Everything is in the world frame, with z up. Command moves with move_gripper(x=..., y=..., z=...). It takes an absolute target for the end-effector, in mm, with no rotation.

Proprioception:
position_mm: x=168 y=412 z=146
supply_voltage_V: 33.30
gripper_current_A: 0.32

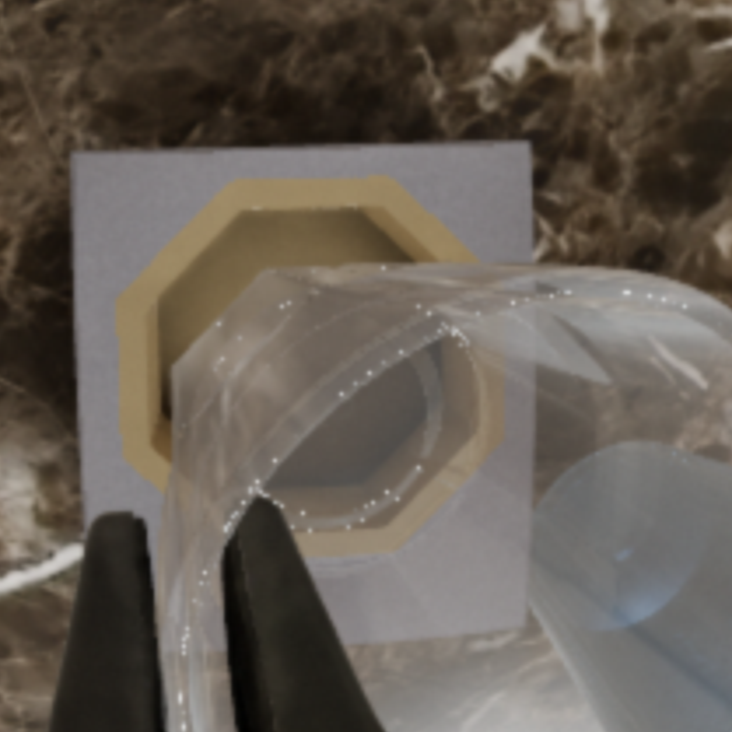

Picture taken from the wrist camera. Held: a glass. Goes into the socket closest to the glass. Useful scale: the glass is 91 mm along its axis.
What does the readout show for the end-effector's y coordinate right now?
412
